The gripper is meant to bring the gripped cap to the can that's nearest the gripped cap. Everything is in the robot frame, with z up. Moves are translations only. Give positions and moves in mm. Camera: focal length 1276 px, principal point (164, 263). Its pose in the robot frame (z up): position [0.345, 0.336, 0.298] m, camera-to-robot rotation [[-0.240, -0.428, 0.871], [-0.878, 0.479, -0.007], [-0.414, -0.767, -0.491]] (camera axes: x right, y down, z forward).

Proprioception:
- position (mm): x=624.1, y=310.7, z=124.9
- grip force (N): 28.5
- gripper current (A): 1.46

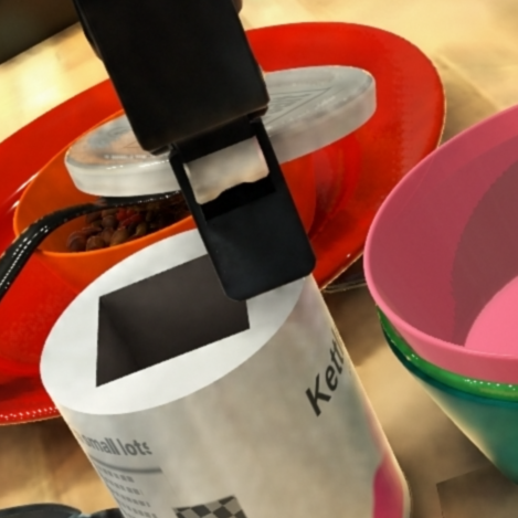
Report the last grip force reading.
28.5 N
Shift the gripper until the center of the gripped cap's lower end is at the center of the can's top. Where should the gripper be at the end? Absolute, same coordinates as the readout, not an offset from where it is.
x=617.2, y=342.8, z=93.1
